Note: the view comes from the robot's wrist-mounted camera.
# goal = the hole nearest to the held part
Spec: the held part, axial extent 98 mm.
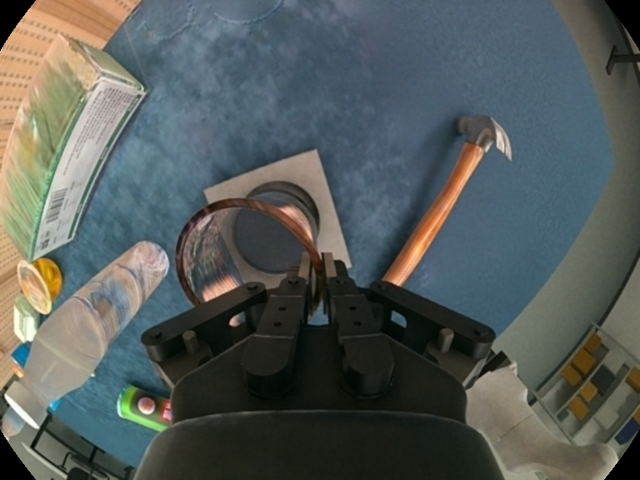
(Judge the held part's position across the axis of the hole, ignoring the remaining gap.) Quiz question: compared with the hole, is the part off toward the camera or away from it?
Away from it

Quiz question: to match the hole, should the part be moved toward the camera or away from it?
Toward it

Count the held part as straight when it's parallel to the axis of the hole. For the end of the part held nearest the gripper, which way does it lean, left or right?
left

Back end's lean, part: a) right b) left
b

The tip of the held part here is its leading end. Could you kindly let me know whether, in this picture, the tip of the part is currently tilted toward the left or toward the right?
The tip is tilted toward the right.

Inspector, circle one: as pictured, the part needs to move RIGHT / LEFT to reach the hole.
Right

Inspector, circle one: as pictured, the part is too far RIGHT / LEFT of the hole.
Left
